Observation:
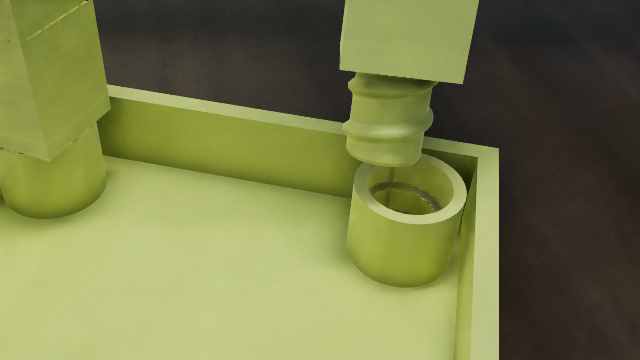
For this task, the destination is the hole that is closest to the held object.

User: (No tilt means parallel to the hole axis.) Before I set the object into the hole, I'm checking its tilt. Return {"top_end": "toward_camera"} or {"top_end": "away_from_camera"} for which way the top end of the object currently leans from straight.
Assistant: {"top_end": "away_from_camera"}
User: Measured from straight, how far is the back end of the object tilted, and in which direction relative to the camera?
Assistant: 17°, away from the camera
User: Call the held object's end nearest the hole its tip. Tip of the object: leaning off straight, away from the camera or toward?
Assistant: Toward
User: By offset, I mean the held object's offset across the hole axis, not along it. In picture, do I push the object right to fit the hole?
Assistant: Yes
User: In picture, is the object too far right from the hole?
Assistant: No
